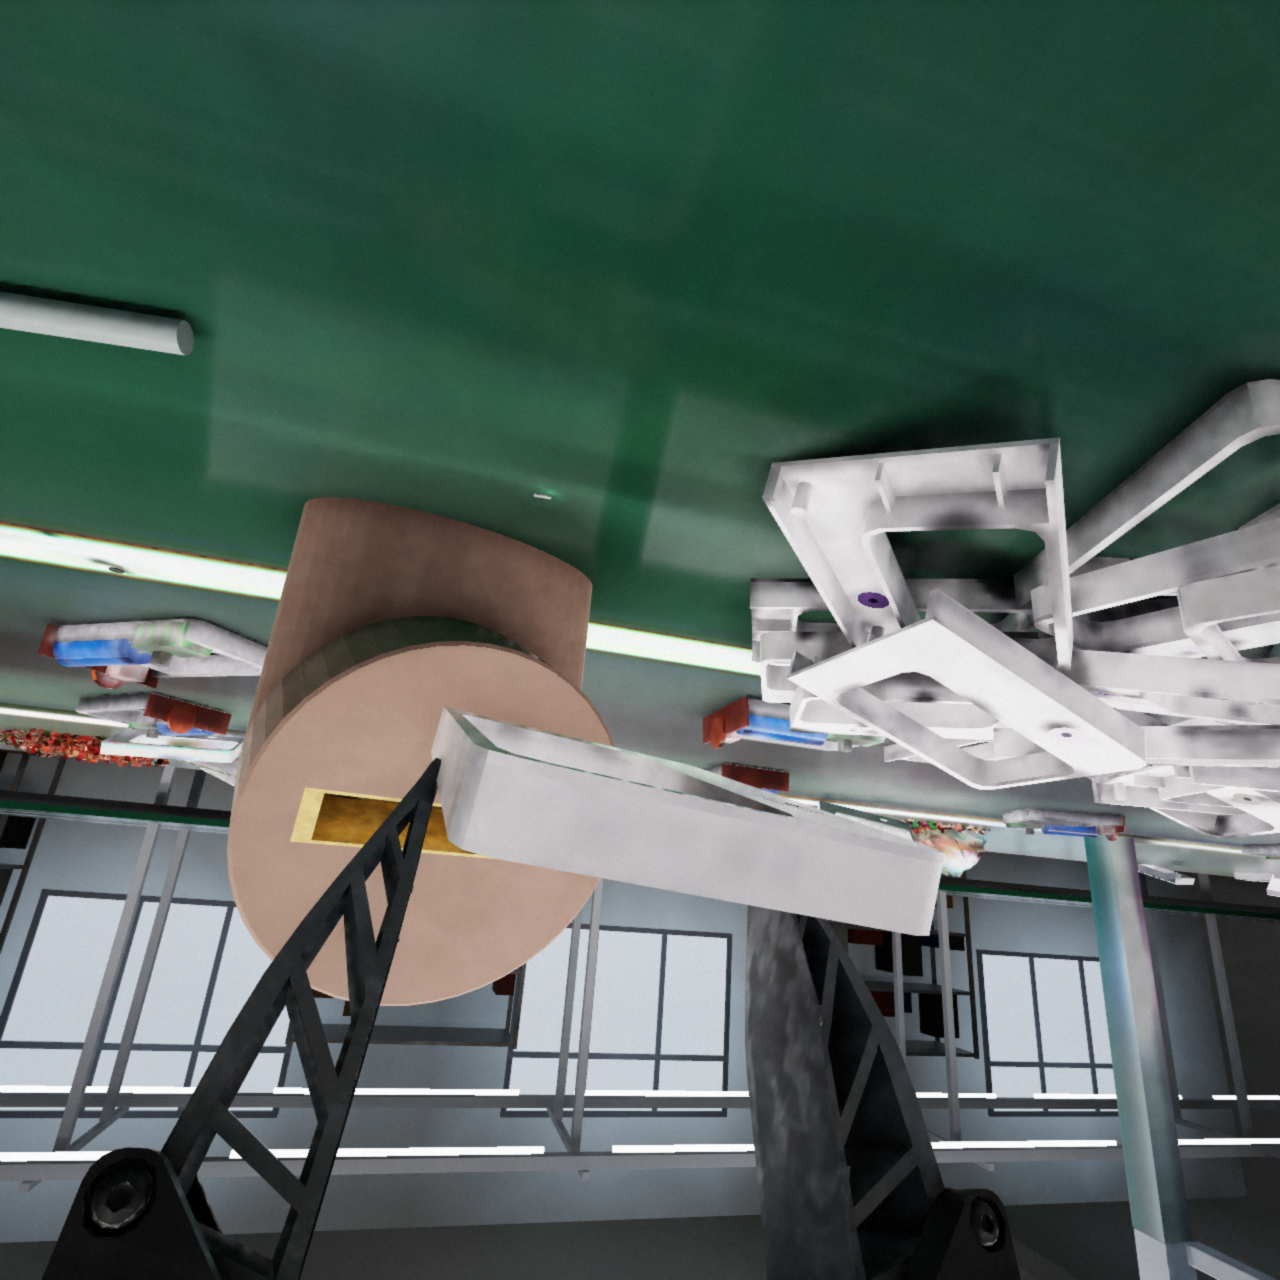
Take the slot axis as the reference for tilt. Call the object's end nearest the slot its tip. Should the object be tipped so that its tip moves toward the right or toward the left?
Its tip should move toward the left.
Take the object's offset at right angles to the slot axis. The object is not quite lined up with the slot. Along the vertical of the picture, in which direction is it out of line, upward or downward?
Upward
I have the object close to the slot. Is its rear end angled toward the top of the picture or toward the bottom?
Top
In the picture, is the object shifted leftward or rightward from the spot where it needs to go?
It's shifted rightward.
